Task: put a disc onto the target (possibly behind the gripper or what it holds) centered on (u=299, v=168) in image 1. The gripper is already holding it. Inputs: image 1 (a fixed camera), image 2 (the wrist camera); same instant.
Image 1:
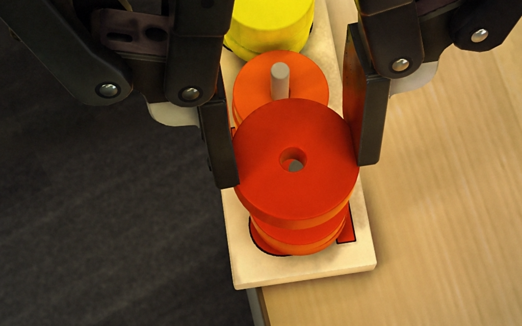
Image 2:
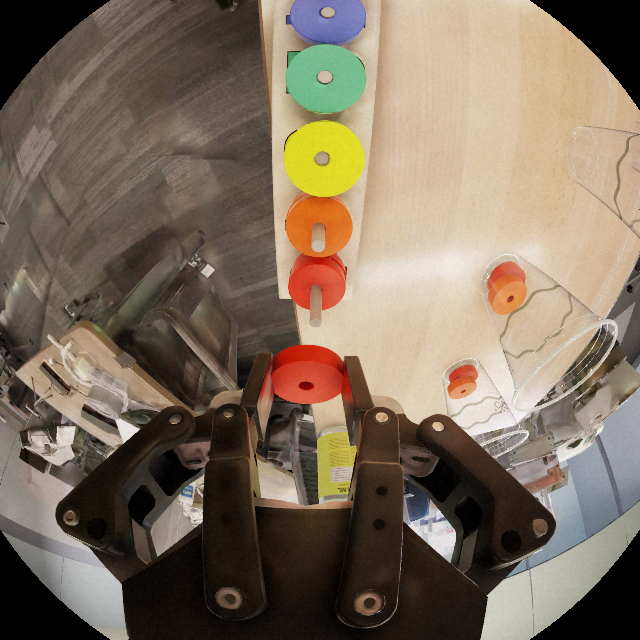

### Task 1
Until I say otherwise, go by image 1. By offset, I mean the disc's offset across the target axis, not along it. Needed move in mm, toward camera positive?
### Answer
-8.9 mm

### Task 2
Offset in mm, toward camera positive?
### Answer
8.9 mm

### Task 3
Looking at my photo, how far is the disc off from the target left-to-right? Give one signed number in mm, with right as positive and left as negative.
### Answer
-1.7 mm

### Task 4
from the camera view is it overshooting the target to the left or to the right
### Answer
to the left
